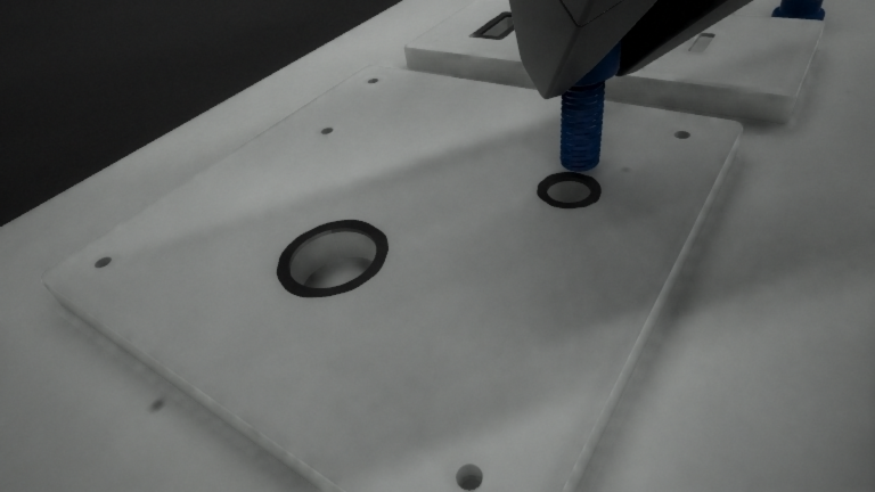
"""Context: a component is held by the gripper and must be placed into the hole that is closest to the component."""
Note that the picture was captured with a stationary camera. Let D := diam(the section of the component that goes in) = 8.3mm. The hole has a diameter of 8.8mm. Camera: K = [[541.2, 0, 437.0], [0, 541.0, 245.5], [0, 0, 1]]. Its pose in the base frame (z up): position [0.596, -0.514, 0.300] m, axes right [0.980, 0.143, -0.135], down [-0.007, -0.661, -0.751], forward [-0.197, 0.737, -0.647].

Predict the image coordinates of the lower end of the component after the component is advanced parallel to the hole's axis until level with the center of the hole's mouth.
[579, 162]

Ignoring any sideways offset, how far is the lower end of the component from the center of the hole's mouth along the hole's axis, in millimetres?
0.5 mm

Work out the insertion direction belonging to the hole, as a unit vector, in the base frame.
[0.00, 0.00, -1.00]

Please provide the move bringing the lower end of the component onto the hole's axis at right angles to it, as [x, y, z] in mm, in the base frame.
[-2.6, -9.8, 0.0]

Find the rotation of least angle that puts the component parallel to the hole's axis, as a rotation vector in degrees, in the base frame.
[0, 0, 0]

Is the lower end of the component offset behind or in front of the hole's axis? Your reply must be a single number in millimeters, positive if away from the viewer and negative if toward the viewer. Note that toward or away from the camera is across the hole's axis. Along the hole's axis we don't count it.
9.9

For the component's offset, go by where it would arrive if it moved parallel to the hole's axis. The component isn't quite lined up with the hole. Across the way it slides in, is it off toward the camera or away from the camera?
away

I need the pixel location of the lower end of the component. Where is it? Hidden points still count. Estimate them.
[579, 161]

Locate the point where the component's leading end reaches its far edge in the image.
[579, 150]

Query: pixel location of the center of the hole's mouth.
[568, 189]

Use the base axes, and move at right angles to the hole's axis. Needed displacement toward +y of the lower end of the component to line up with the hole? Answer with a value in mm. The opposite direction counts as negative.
-9.8

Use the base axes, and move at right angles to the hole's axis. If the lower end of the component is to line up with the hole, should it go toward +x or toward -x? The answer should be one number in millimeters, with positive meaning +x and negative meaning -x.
-2.6

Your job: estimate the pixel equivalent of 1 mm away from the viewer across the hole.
2.9

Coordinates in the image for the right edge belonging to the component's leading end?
[599, 161]
